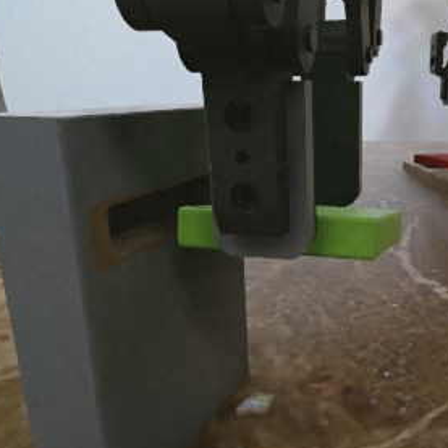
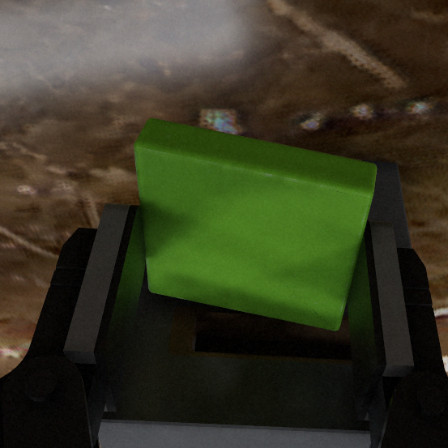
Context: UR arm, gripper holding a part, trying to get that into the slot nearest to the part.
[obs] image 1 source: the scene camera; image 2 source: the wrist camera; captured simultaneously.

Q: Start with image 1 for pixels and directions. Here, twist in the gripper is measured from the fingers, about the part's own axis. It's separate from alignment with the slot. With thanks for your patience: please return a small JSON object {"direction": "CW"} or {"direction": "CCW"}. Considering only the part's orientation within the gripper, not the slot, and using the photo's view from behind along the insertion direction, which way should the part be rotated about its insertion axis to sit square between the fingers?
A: {"direction": "CCW"}

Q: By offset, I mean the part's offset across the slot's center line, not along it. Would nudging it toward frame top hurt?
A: No

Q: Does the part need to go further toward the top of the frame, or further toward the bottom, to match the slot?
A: Further toward the top

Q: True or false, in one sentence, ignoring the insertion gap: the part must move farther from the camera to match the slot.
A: False, it must not move farther from the camera.

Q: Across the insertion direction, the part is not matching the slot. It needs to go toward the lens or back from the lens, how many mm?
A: Toward the lens, 14 mm.

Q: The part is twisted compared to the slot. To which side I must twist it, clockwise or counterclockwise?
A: Counterclockwise
